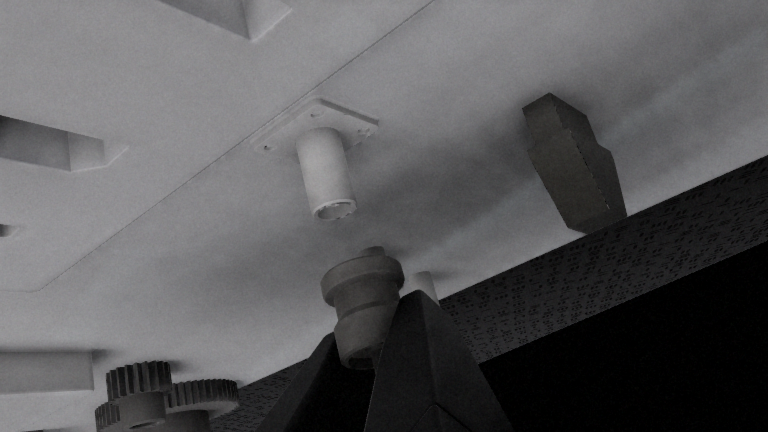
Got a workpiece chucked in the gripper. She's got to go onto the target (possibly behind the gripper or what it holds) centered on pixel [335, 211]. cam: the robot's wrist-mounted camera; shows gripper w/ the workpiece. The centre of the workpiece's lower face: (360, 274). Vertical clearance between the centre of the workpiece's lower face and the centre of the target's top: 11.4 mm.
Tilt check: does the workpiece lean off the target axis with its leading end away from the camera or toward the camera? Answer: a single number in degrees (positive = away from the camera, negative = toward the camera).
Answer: +8

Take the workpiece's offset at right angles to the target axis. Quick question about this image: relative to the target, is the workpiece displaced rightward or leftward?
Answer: It's displaced rightward.

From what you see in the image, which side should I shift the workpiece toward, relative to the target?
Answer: The left

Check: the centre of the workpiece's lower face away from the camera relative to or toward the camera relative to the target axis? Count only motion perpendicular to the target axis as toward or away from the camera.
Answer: away

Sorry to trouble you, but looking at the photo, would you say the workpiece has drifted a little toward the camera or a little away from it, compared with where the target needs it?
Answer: away
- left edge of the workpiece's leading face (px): (320, 284)
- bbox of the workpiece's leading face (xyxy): [319, 253, 400, 293]
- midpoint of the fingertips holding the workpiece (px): (390, 319)
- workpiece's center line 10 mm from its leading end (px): (373, 326)
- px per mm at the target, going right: 5.7
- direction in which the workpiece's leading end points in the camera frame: [-0.24, -0.84, 0.48]
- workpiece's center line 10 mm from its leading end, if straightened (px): (374, 328)
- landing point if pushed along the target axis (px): (346, 215)
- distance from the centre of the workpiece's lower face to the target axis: 3.4 mm
